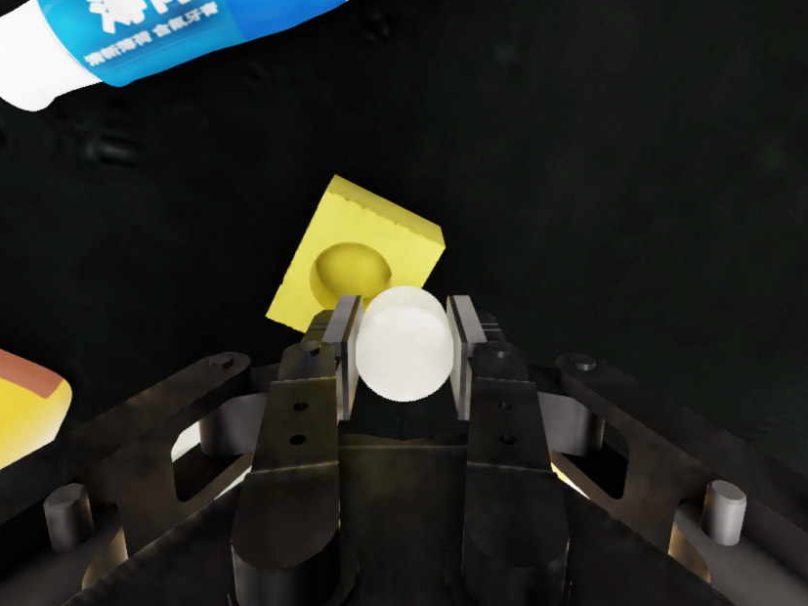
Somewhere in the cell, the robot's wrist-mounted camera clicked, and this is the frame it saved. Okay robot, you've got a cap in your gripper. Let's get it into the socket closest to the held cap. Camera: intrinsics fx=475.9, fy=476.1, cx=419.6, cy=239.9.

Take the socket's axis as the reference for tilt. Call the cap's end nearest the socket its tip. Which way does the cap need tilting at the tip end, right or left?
Left
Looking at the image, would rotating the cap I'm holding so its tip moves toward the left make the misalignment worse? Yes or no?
No
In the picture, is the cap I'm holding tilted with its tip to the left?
No
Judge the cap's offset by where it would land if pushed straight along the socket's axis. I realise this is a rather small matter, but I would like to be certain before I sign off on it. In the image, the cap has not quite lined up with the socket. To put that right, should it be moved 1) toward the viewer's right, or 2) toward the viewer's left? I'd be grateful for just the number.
2
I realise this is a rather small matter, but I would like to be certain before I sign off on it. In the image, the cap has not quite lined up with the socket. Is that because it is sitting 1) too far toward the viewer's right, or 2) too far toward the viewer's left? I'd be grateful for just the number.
1
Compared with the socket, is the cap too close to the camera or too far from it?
Too far
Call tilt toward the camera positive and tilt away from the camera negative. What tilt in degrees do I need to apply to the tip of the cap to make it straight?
+13°
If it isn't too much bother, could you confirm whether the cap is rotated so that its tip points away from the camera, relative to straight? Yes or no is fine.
Yes
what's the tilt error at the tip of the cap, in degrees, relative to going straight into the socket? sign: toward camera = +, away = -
-13°
